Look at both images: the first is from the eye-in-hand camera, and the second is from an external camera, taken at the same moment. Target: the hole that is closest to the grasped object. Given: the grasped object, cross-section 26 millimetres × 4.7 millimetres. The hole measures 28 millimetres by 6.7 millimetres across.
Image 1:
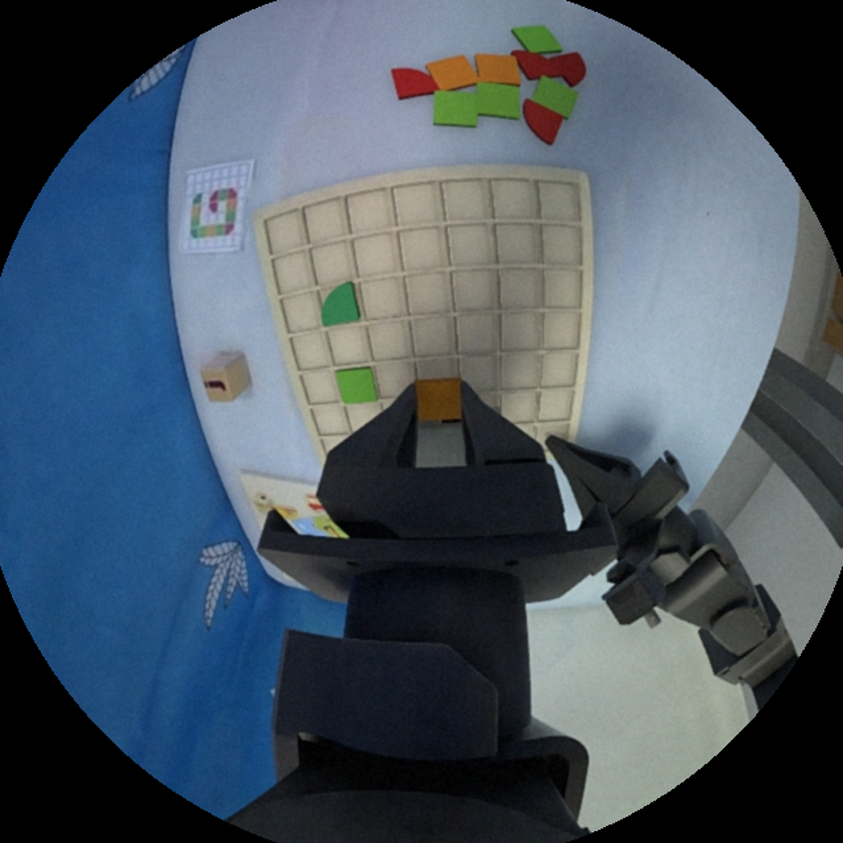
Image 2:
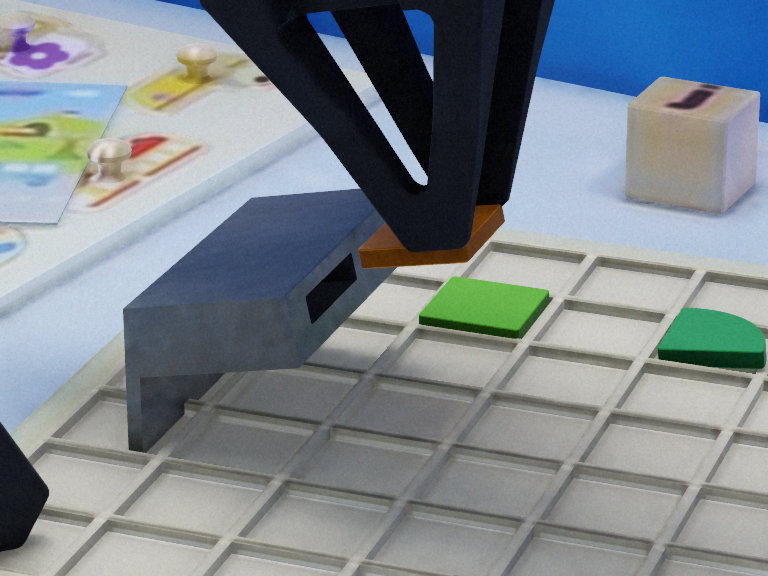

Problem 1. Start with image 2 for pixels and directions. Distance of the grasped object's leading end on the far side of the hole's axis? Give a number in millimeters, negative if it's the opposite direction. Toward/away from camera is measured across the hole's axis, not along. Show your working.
Image 2: leading end at (379,238), hole at (331,287)
Image 1: leading end at (440,417), hole at (462,418)
Let g be the gap along the axis, d the offset away from image 2's camera, and s the offset downward in image 2
s ≈ -10.2 mm
In image 2 it looks 11.6 mm out along the axis: 0.91 g + 0.42 d = 11.6
In image 1 it looks -12.7 mm across the axis (right is positive): -0.95 d + 0.31 s = -12.7
Solving: g = 8.1 mm, d = 10.0 mm
Answer: 10.0
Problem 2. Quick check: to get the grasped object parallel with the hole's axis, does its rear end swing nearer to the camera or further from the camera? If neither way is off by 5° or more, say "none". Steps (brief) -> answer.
If it were straight, the grasped object would be seen about 66° from end-on
It's seen about 66° from end-on
Its rear end leans 66 - 66 = 0°
Answer: none
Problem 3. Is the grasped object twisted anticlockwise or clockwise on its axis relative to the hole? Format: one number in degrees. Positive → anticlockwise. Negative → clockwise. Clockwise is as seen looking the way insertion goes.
1
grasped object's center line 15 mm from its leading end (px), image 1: (439,397)
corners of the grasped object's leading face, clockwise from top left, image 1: (418,415), (463,413), (463,418), (418,421)
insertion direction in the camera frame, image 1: [0.12, 0.71, 0.69]
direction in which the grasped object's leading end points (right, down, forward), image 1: [0.11, 0.72, 0.69]
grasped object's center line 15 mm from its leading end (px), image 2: (440,234)
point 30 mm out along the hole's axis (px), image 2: (455,279)
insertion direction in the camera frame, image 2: [-0.91, 0.06, 0.40]
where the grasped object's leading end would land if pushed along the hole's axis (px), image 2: (346,241)
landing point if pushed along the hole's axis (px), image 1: (441,427)
